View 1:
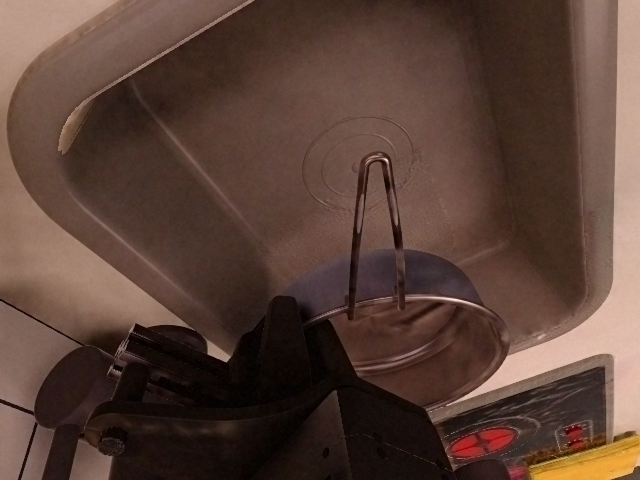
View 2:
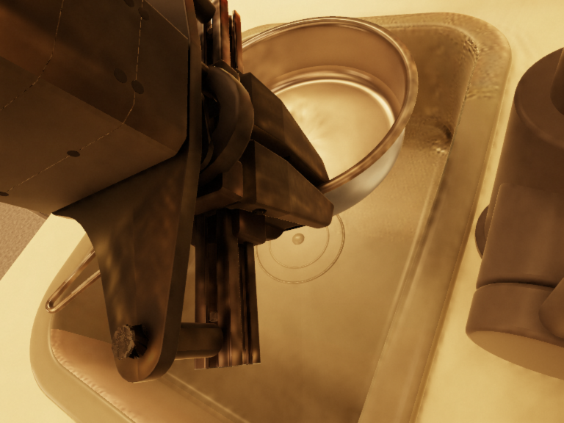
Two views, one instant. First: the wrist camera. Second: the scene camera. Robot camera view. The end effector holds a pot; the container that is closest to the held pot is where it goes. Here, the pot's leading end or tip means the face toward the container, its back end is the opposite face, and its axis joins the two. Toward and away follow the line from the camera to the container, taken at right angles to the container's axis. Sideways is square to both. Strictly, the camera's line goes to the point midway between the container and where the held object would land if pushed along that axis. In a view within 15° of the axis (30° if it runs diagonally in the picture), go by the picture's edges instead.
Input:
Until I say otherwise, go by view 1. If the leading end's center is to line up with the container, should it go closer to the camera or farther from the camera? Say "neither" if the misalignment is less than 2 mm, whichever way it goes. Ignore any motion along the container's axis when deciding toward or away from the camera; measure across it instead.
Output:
Closer
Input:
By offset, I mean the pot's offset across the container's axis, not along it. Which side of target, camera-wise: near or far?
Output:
Far.
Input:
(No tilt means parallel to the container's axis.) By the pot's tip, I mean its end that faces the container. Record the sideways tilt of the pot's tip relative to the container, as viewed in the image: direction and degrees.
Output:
Right, 2°
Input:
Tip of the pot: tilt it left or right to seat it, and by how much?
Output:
Left by 2°
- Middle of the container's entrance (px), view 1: [388, 260]
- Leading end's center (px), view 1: [369, 313]
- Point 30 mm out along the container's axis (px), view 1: [409, 321]
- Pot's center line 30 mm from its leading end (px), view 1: [384, 377]
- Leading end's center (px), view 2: [302, 143]
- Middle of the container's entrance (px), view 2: [259, 180]
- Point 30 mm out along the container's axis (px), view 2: [230, 138]
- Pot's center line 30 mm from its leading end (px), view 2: [282, 94]
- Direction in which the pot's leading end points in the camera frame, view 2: [0.31, 0.49, 0.81]
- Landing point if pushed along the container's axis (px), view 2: [307, 153]
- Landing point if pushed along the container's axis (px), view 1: [365, 300]
